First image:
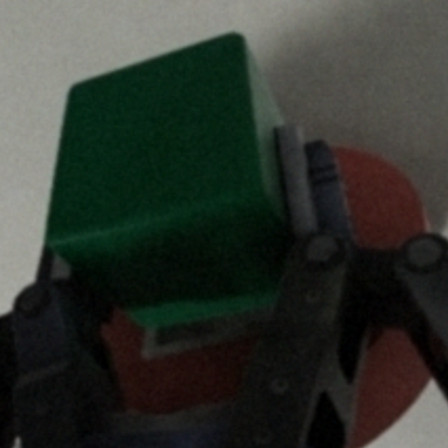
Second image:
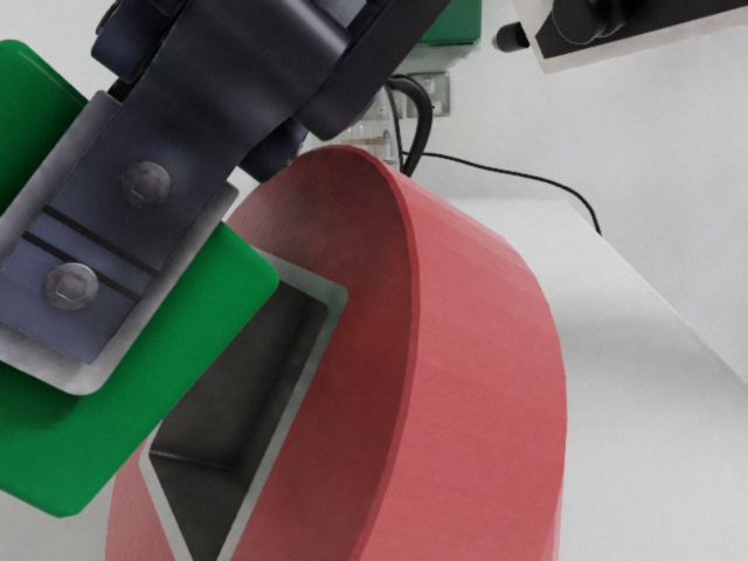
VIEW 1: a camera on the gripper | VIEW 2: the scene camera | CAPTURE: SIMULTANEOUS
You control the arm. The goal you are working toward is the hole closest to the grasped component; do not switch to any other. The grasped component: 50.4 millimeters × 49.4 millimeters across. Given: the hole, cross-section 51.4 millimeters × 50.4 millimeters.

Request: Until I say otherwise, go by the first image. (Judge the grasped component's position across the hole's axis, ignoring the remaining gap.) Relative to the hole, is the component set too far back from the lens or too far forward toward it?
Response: Too far forward toward the lens, 3.8 mm.
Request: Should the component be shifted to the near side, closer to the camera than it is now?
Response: No
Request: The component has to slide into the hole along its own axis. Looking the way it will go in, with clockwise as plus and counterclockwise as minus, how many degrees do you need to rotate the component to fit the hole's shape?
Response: -2°
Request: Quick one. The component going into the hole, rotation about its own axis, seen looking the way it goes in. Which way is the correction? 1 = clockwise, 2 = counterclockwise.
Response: 2
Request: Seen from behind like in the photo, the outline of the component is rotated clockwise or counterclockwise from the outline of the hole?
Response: clockwise
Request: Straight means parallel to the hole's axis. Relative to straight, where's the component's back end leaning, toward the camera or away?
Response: It's leaning toward the camera.
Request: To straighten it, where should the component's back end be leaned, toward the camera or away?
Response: It should be leaned away from the camera.
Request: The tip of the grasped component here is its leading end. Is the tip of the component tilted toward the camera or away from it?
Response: away
